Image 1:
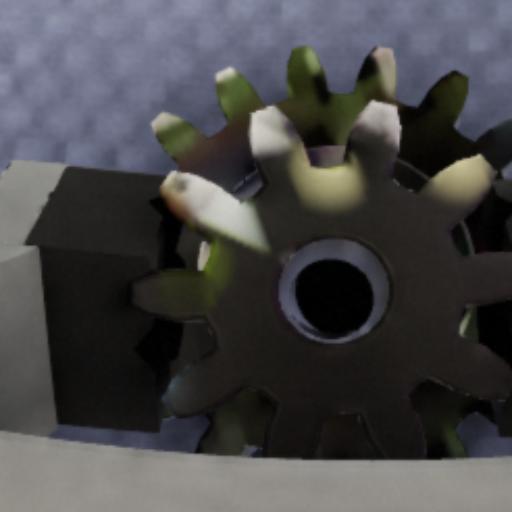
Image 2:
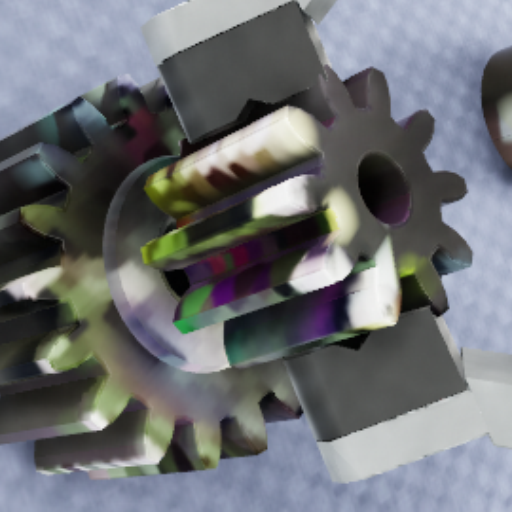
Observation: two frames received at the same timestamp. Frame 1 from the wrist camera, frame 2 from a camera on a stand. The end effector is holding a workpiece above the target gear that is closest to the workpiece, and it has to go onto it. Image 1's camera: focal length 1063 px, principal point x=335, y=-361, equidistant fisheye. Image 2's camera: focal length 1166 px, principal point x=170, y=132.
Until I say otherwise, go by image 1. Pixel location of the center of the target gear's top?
x=335, y=274
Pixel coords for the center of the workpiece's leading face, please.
x=330, y=299
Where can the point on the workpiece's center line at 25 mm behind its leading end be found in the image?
x=333, y=290
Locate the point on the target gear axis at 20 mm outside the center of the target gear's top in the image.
x=324, y=255
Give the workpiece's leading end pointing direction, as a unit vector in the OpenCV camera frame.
[-0.01, 0.60, 0.80]
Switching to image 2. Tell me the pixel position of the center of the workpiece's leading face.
x=235, y=248
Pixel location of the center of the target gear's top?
x=202, y=258
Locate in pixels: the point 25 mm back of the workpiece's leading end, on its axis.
x=385, y=188
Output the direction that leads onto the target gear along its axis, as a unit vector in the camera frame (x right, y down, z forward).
[-0.61, 0.27, 0.74]
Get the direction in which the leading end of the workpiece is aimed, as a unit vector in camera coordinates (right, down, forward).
[-0.61, 0.33, 0.72]
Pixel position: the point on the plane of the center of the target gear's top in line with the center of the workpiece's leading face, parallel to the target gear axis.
x=218, y=253
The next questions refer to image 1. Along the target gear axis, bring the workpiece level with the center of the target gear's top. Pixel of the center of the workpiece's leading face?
x=332, y=300
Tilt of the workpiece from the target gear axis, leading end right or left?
Left
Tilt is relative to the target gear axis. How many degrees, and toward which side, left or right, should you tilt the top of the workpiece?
3 degrees, left
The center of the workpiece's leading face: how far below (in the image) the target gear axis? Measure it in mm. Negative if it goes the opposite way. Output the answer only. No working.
2.7
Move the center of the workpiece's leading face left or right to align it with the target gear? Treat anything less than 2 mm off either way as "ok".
ok
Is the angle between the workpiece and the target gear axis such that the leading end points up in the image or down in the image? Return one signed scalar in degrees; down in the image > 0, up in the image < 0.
-2
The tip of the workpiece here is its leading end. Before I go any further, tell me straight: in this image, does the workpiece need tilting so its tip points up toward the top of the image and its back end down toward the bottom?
No
